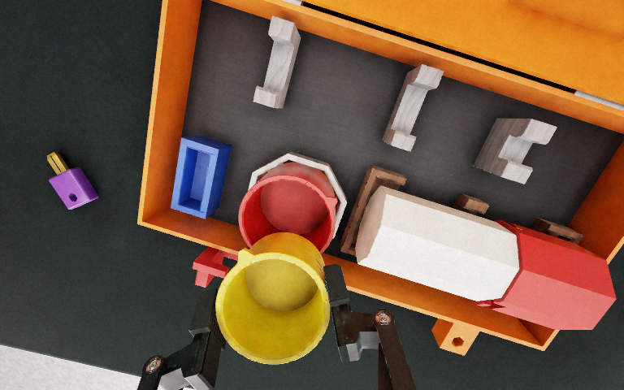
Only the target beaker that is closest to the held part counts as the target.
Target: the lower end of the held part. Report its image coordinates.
(283, 273)
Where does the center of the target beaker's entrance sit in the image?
(286, 223)
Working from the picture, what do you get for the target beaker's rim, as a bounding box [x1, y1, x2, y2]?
[242, 179, 330, 262]
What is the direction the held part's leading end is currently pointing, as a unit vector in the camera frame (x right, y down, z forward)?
[0.00, -0.06, 1.00]
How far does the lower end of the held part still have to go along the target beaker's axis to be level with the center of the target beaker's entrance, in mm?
7 mm
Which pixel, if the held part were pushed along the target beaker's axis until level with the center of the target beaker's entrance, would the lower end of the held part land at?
(286, 266)
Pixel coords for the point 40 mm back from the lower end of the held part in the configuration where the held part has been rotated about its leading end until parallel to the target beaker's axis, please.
(267, 325)
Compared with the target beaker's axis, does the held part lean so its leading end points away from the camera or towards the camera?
away
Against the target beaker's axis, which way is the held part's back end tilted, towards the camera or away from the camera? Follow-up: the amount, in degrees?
towards, 14°
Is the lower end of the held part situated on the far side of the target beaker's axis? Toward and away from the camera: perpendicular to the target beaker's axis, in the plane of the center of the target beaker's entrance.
yes
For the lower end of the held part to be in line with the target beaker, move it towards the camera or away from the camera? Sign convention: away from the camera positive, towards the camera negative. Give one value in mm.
-27
